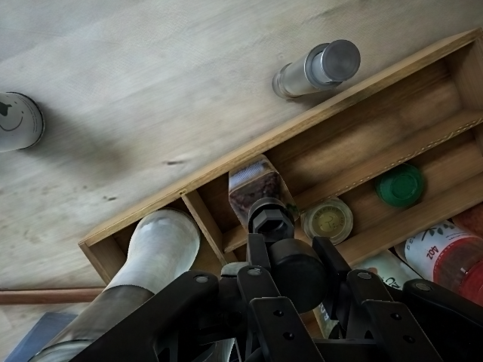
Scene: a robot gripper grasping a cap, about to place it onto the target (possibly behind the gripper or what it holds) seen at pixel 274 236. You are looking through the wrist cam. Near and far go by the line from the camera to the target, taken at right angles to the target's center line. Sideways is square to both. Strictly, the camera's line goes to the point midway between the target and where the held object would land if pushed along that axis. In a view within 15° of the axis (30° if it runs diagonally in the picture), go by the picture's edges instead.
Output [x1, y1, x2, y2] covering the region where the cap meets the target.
[220, 200, 360, 340]
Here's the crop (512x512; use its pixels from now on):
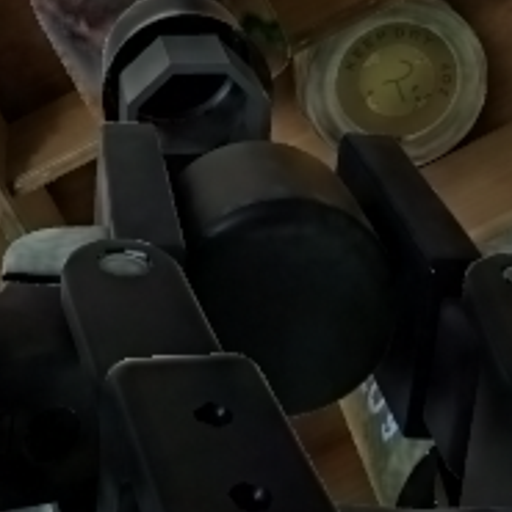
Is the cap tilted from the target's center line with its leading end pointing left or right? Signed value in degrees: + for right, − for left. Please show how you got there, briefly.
Leading end at (254, 239)
10 mm back along its center line: (269, 278)
If it were straight, that would be at (268, 277)
The difference has a component of 0.3 px right
At about 8.48 px/mm, that's 0.3 / 8.48 = 0.0 mm
Its rear end leans asin(0.0 / 10) = 0° that way
Answer: 0
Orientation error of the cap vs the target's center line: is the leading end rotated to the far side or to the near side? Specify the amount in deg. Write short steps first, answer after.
If it were straight, the cap would be seen about 28° from end-on
It's seen about 29° from end-on
Its rear end leans 29 - 28 = 1° to the far side, so its leading end points to the near side
Answer: Near side, 1 degree
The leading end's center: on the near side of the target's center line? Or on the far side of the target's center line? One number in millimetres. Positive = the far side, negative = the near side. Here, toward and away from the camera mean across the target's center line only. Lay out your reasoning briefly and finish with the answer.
Leading end at (254, 239), target at (199, 132)
Gap along the axis ≈ 22.7 mm
Pushed straight on, it lands at (226, 168)
Its miss has a component of 42.9 px to the far side
Scale that way ≈ 6.5 px/mm
Offset = 42.9 / 6.5 = 6.6 mm
Answer: +6.6
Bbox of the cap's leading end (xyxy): [149, 141, 359, 334]
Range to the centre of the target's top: 18.1 cm
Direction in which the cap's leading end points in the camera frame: [-0.04, -0.22, 0.97]
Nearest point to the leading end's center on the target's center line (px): (223, 199)
